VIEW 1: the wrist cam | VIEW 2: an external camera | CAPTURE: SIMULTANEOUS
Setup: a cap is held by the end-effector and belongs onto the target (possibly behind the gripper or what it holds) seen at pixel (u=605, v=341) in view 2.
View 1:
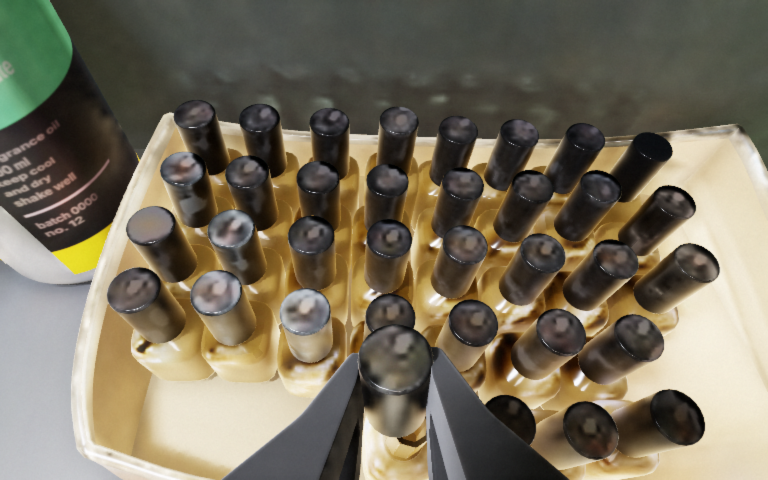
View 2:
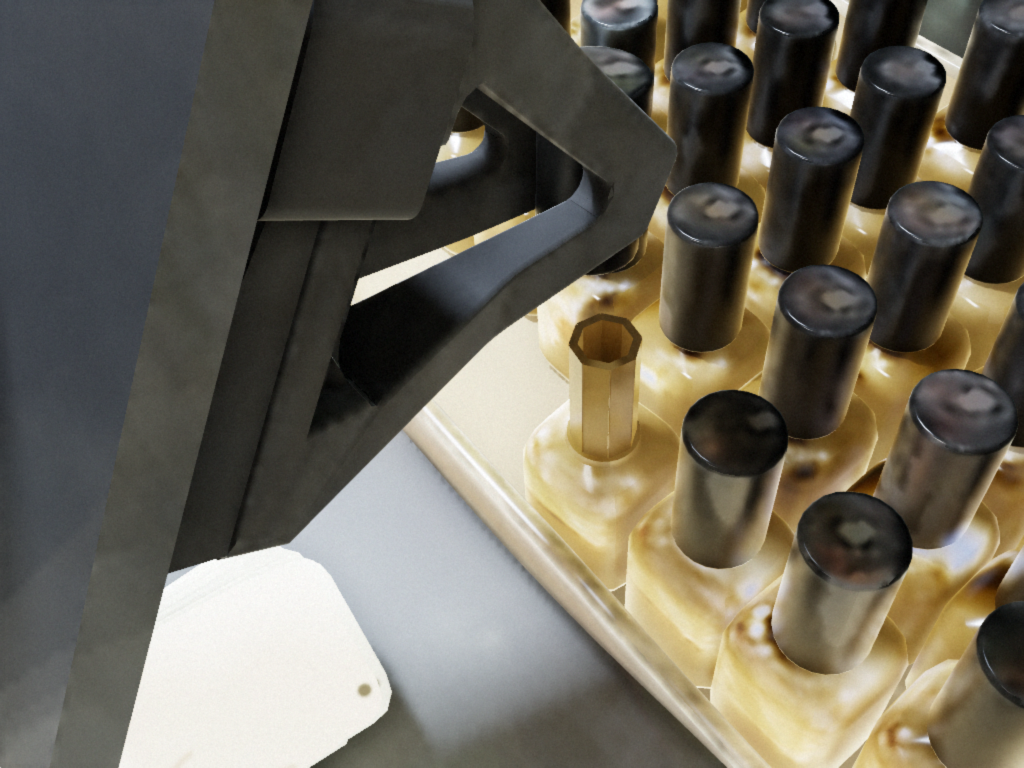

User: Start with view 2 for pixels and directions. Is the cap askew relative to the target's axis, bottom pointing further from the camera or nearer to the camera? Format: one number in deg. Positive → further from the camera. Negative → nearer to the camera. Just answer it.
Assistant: -9.0
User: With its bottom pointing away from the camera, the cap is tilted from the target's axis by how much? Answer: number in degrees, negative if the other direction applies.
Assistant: -9.0
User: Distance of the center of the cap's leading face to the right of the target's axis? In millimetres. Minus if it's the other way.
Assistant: -3.1
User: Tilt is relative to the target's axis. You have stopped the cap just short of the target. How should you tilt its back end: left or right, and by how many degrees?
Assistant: Left, 2.1°
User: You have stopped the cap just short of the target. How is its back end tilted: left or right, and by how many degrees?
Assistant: Right, 2.1°
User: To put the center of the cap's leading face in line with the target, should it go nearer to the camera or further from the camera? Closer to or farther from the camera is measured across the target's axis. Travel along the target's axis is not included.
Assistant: Nearer
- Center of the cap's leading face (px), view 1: (395, 406)
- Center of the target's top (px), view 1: (412, 425)
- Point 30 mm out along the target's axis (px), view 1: (427, 401)
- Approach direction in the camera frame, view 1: [-0.07, 0.51, 0.86]
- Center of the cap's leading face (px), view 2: (586, 246)
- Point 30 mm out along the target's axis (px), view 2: (608, 206)
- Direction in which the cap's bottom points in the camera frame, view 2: [0.00, 0.72, 0.70]
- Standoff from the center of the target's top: 16.3 mm
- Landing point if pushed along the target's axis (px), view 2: (586, 315)
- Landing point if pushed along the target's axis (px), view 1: (390, 418)
